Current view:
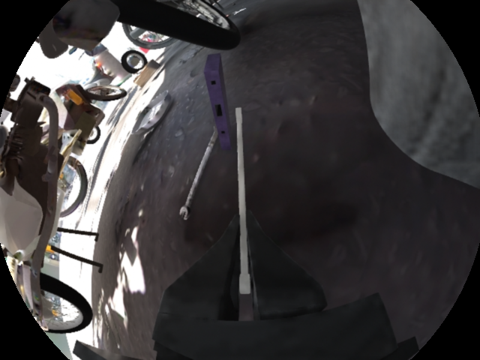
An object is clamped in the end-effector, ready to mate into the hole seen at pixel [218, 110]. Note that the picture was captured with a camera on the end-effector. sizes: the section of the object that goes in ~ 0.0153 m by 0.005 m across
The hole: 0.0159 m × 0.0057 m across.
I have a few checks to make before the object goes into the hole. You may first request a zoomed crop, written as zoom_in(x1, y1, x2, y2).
zoom_in(200, 90, 300, 190)
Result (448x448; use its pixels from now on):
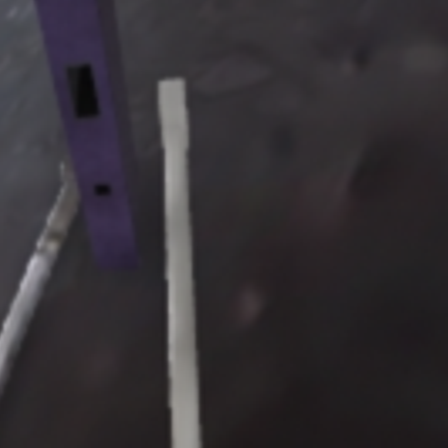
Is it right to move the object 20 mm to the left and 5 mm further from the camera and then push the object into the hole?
No. Swing the object's tail end 2.0° further from the camera, pivoting on its leading end. Then make that move, and guide it straight in.
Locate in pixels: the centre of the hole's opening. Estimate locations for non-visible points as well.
[83, 92]
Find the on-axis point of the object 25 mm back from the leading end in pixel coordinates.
[176, 172]
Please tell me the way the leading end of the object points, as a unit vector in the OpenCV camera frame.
[-0.03, -0.89, 0.46]
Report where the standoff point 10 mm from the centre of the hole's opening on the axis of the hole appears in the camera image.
[81, 121]
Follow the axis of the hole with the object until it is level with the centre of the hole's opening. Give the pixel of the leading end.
[172, 76]
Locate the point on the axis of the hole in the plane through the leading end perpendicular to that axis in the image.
[82, 109]
